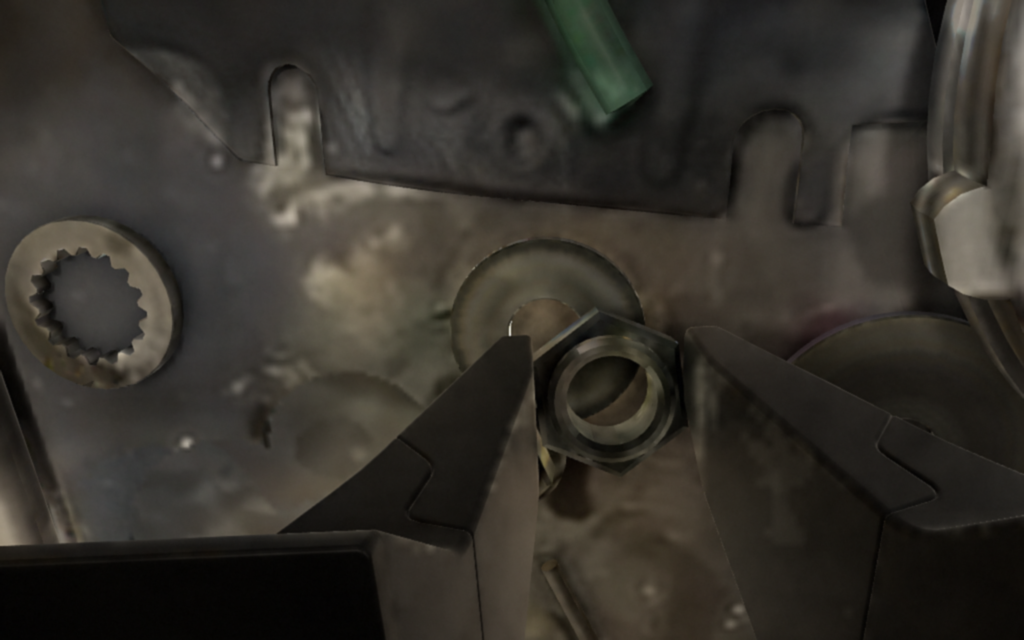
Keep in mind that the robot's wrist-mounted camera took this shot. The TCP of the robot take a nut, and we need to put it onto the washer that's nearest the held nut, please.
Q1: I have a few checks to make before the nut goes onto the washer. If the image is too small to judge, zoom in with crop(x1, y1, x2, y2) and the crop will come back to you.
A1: crop(360, 150, 850, 640)
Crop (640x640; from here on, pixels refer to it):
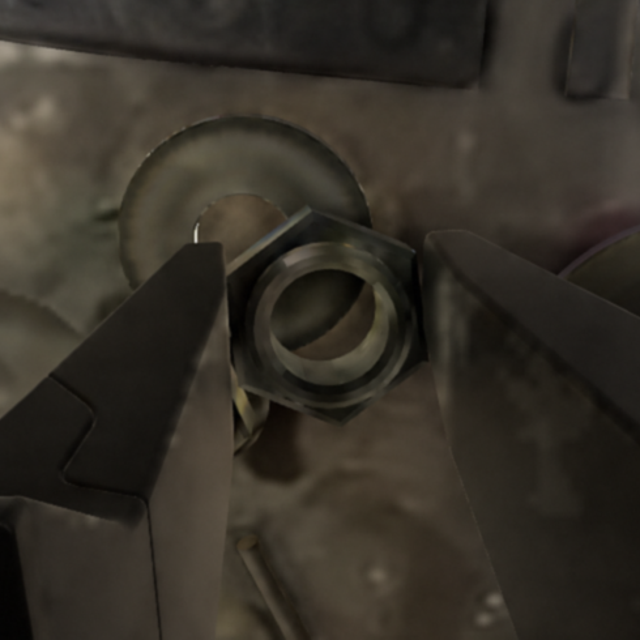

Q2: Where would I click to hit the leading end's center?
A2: (320,307)

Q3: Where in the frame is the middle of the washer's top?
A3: (243,242)

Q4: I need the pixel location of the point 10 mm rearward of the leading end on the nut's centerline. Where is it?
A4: (329,328)

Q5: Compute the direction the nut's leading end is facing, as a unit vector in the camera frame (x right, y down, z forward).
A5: [0.03, -0.13, 0.99]

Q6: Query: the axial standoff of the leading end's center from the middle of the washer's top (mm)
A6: 5.3 mm

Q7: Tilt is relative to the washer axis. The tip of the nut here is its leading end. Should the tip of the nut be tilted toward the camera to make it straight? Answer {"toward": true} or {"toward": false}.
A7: {"toward": true}

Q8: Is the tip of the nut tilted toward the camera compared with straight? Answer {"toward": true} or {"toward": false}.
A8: {"toward": false}

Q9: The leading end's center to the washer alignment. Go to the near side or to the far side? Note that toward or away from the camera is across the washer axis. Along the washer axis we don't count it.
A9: near side

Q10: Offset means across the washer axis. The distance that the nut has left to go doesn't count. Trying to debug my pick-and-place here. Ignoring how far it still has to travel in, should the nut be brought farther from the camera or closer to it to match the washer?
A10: Closer

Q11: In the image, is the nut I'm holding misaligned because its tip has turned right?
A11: No

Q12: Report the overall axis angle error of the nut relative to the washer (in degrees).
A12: 13 deg
